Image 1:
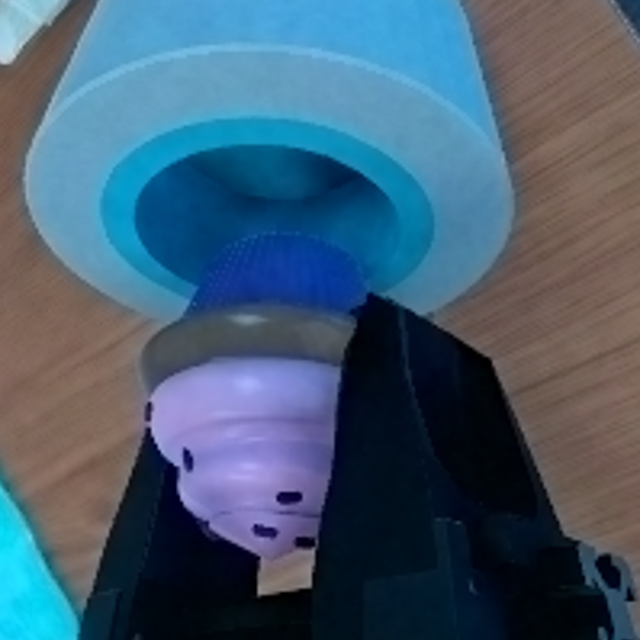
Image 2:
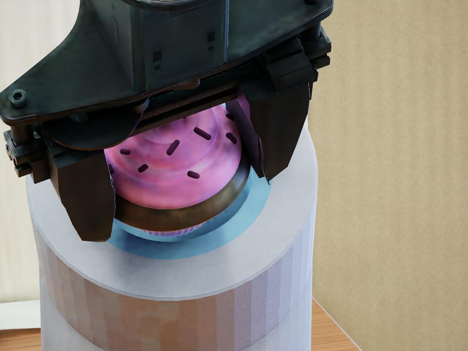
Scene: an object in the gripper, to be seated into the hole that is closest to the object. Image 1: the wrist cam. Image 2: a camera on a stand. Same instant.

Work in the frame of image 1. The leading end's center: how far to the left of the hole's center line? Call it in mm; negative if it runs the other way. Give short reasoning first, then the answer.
Leading end at (286, 271), hole at (267, 235)
Gap along the axis ≈ 1.6 mm
Pushed straight in, it lands at (286, 265)
Its miss has a component of 21.0 px to the right
Scale that way ≈ 4.86 px/mm
Offset = 21.0 / 4.86 = 4.3 mm
=> -4.3

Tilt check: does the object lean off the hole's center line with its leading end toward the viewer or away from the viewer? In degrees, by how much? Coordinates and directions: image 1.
Away, 1 deg

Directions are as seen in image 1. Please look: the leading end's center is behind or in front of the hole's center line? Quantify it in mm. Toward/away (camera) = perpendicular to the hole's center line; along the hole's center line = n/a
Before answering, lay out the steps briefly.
Image 1: leading end at (286, 271), hole at (267, 235)
Image 2: leading end at (168, 197), hole at (171, 170)
Let g be the gap along the axis, d the offset away from image 1's camera, and s the offset to the right in image 1
s ≈ 4.3 mm
In image 1 it looks 7.1 mm out along the axis: 0.82 g + 0.57 d - 0.01 s = 7.1
In image 2 it looks -8.6 mm out along the axis: 0.53 g - 0.73 d - 0.43 s = -8.6
Solving: g = 1.5 mm, d = 10.3 mm
=> Behind, 10.3 mm
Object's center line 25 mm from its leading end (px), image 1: (280, 391)
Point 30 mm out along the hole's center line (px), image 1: (254, 386)
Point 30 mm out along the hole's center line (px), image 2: (168, 118)
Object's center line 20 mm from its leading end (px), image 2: (166, 163)
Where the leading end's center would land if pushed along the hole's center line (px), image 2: (168, 200)
